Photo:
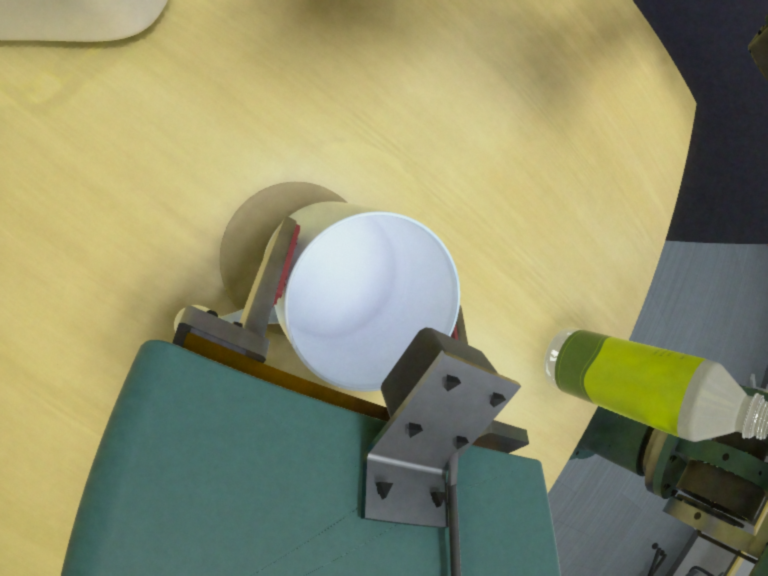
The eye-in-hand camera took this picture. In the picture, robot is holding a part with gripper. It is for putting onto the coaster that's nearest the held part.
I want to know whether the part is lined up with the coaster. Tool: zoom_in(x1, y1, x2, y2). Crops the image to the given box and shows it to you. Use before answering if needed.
zoom_in(170, 60, 560, 450)
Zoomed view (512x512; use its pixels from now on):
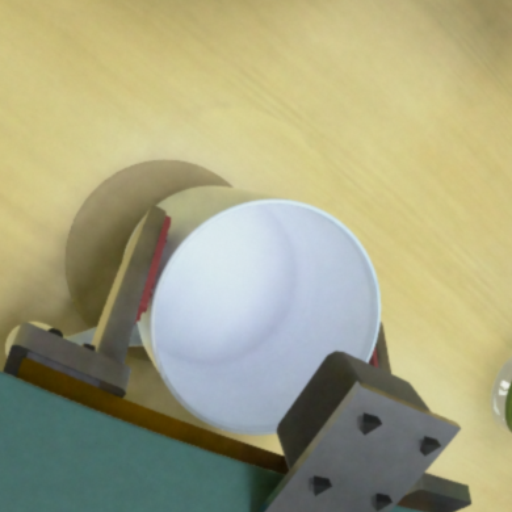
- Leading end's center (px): [211, 276]
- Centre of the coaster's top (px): [167, 261]
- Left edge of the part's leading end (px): [120, 278]
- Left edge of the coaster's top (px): [64, 264]
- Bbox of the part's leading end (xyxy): [121, 185, 295, 362]
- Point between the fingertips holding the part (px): [264, 284]
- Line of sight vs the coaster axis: 10°
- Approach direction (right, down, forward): [-0.38, -0.10, 0.92]
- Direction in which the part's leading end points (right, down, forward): [-0.34, -0.20, 0.92]
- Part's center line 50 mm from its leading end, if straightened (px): [244, 283]
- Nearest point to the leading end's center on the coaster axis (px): [172, 262]
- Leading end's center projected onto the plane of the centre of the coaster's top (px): [204, 275]
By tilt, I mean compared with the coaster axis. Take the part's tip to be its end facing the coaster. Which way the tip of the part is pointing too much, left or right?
It points too much to the right.
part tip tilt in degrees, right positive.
3
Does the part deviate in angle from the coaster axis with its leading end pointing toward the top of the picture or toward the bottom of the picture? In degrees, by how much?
Up, 6°
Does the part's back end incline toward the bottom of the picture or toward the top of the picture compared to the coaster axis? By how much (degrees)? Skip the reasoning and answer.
Down, 6°
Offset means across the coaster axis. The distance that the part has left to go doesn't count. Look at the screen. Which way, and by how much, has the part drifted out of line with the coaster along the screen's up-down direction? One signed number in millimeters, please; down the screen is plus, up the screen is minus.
+7 mm
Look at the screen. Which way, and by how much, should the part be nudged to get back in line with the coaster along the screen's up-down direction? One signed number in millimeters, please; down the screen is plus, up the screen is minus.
-7 mm
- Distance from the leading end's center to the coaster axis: 20 mm
